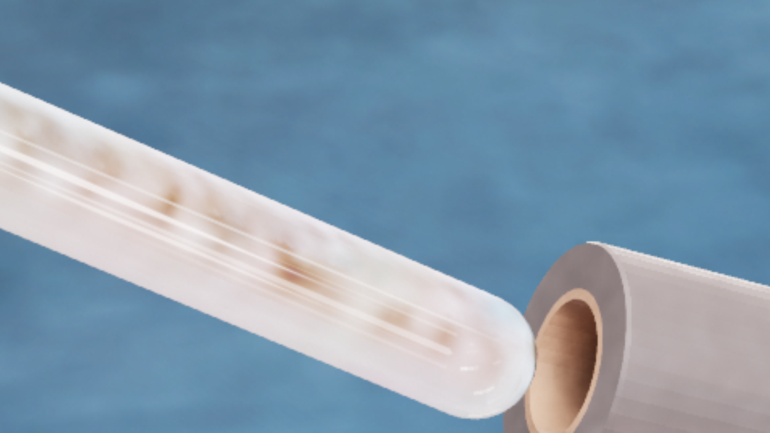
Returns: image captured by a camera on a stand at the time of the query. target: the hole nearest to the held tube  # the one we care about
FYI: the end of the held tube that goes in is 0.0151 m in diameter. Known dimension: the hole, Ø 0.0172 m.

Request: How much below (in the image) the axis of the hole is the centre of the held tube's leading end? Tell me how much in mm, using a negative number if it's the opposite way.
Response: 2
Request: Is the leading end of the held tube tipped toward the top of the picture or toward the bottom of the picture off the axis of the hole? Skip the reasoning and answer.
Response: down
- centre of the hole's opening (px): [562, 368]
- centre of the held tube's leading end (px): [526, 378]
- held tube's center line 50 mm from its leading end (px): [164, 224]
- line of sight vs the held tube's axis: 65.1°
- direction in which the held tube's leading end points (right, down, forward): [0.85, 0.38, 0.35]
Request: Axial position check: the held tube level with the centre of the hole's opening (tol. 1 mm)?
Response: no
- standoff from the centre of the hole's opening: 4 mm
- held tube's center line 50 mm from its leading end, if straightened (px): [144, 285]
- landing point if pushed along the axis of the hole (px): [559, 386]
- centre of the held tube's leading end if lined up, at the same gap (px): [530, 360]
